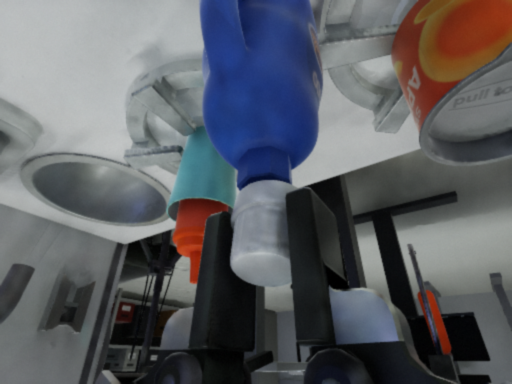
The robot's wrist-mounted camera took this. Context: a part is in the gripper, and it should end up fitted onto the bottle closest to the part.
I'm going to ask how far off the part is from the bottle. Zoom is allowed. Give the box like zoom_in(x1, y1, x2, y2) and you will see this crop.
zoom_in(190, 120, 380, 310)
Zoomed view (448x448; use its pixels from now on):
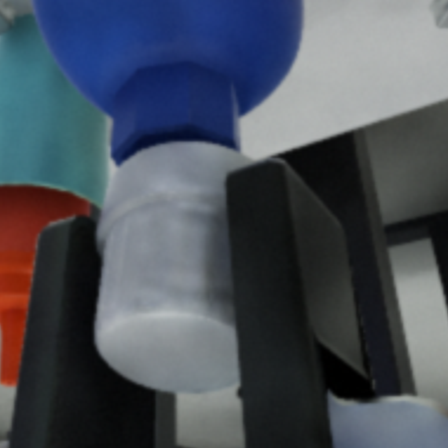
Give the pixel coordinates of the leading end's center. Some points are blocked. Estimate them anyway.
(194, 205)
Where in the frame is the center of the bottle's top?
(177, 161)
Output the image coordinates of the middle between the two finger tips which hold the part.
(189, 227)
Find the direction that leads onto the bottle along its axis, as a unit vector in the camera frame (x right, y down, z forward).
[0.01, -0.86, 0.52]
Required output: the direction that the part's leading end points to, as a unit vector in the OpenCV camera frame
[0.14, -0.68, 0.72]
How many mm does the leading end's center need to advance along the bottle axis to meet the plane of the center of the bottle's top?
8.3 mm
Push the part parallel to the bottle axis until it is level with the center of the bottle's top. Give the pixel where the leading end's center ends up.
(193, 155)
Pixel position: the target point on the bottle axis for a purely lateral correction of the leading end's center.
(177, 211)
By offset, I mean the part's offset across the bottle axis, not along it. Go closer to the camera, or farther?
Farther.
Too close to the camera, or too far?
Too close.
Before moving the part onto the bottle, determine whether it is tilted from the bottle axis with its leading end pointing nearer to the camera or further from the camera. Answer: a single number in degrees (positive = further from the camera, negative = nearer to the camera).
16
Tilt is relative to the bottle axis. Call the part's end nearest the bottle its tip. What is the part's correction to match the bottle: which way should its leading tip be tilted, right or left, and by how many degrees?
Left, 7 degrees
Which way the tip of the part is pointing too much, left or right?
It points too much to the right.
